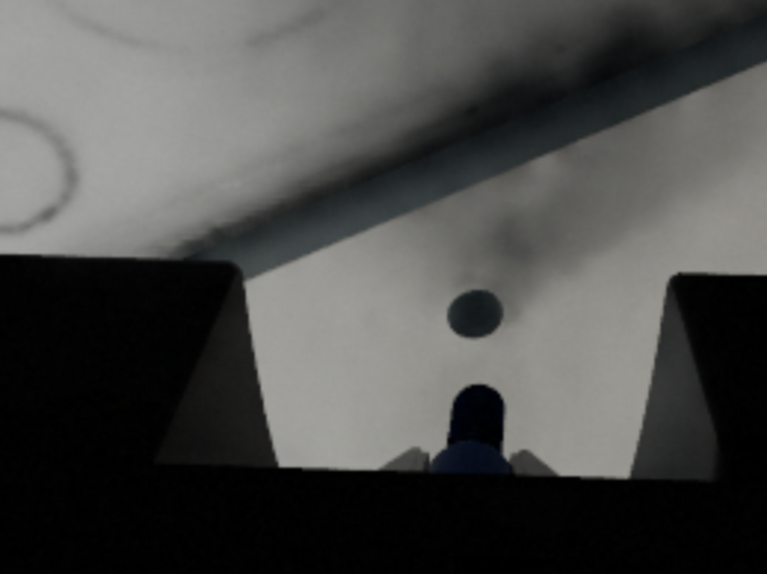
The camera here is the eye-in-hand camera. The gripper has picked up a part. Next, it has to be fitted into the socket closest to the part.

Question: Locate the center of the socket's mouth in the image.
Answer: [475, 314]
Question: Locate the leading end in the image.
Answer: [478, 407]
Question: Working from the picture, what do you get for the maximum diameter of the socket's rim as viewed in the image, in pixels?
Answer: 56
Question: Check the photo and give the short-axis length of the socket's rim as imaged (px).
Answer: 46
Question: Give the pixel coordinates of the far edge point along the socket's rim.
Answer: [478, 338]
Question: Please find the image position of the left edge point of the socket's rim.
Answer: [447, 319]
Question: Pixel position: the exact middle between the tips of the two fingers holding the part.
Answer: [464, 478]
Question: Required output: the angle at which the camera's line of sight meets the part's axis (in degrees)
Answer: 33
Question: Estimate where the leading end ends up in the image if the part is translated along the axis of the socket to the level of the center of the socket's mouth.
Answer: [470, 337]
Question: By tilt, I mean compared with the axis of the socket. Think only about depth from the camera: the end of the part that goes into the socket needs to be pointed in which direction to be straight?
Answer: Toward the camera
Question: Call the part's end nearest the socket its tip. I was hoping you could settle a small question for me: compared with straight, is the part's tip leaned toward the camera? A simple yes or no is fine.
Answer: No
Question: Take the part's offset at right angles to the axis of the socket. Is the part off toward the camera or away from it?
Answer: away
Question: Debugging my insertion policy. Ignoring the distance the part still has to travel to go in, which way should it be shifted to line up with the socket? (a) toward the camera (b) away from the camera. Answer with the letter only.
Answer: a
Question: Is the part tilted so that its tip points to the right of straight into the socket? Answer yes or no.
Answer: yes
